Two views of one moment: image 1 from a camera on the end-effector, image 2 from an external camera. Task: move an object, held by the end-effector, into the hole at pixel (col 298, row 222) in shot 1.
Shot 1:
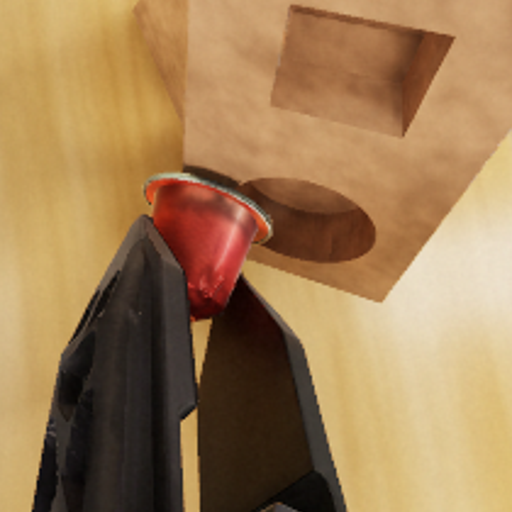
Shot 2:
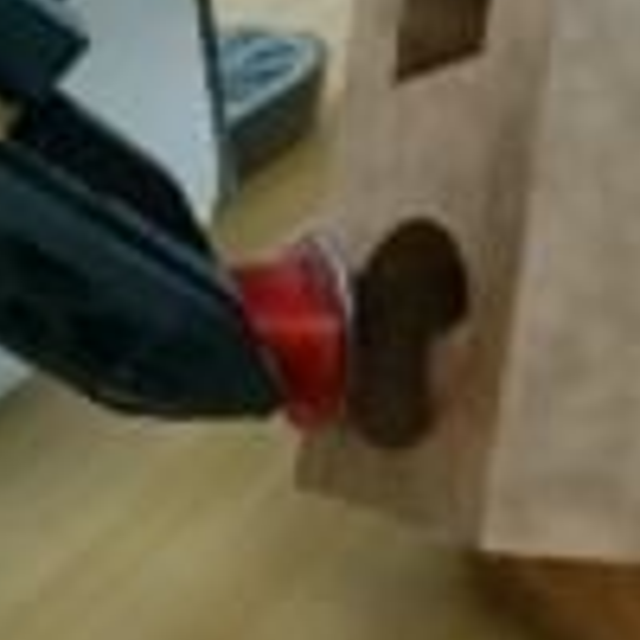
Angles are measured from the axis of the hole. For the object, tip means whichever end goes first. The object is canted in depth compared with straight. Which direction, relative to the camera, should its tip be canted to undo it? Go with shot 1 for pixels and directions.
Away from the camera
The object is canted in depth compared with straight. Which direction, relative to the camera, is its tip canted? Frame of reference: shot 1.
Toward the camera
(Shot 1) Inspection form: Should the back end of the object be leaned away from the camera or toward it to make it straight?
The back end should be leaned 7° toward the camera.
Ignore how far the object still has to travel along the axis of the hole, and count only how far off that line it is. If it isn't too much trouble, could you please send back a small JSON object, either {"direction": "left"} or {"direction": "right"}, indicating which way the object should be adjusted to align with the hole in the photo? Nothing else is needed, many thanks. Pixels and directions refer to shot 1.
{"direction": "right"}
